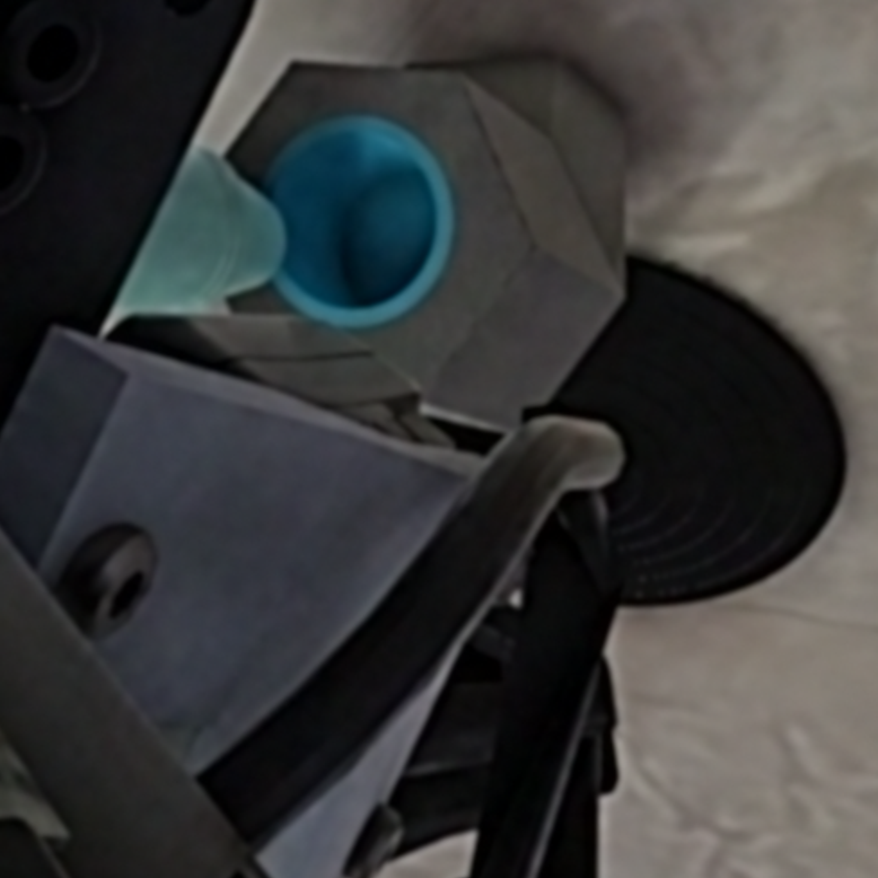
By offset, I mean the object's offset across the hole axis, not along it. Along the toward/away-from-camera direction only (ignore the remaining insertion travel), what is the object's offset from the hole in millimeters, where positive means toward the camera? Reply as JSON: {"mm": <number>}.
{"mm": -16.8}

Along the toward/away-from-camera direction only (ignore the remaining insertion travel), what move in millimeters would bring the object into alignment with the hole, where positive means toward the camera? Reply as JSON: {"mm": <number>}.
{"mm": 16.8}

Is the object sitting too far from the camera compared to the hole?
Yes

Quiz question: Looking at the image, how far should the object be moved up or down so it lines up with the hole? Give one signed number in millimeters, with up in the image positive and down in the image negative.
+11.4 mm

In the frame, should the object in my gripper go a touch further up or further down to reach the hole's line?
up

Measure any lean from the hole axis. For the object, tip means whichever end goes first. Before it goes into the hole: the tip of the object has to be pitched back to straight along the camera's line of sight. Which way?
Toward the lens

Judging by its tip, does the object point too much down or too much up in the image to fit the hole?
up

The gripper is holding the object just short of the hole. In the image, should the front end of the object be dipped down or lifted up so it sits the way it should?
down

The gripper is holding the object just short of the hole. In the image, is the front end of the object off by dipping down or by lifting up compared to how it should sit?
up
